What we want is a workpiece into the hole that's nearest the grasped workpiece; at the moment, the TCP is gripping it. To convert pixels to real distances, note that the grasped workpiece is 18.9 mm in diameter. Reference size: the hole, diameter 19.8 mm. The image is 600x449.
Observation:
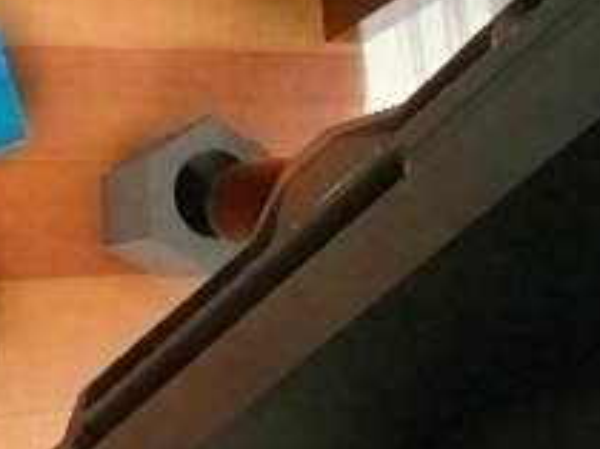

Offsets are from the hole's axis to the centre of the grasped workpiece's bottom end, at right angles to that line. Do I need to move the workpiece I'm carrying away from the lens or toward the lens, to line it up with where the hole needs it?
I need to move it toward the lens.

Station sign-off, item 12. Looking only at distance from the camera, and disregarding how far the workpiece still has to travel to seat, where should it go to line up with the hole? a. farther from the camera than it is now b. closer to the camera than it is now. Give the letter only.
b

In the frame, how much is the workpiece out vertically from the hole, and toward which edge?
3.9 mm, toward the bottom edge

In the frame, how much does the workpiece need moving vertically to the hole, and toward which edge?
3.9 mm, toward the top edge
